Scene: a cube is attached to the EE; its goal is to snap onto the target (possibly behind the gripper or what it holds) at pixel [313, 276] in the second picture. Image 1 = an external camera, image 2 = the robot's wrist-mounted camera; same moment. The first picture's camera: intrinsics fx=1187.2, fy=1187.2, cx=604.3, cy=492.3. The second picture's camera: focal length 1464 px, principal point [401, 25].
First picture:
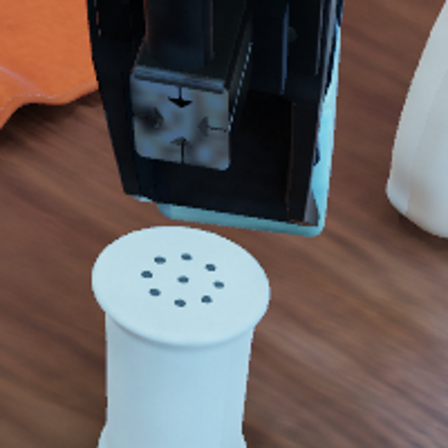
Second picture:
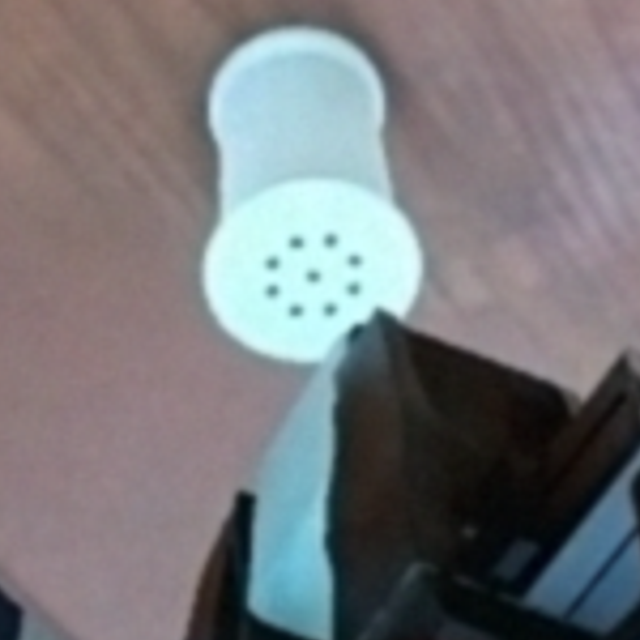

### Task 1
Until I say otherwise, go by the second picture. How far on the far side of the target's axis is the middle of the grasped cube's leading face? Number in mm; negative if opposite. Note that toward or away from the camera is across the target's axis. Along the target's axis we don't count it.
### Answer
7
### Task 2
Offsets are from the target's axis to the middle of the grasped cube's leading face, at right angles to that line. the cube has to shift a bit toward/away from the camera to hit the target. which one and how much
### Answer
toward, 7 mm
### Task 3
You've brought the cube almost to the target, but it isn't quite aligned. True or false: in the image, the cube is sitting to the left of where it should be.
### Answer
False
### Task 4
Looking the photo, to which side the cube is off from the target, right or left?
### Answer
Right
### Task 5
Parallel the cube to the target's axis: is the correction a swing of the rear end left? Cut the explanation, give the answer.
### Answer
No
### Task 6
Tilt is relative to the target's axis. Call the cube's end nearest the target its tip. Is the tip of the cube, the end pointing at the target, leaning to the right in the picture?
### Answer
Yes
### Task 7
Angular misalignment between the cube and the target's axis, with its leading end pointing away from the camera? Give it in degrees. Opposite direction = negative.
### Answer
1
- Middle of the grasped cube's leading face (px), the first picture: [249, 182]
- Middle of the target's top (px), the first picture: [183, 279]
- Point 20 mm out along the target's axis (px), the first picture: [188, 188]
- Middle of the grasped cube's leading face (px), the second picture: [388, 430]
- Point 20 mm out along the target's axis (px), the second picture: [322, 370]
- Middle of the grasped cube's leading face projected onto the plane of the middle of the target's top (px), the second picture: [370, 308]
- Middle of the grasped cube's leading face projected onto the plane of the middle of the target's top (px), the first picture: [237, 295]
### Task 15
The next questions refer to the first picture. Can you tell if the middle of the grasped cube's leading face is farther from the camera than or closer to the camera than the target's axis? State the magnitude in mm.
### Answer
Closer, 2 mm
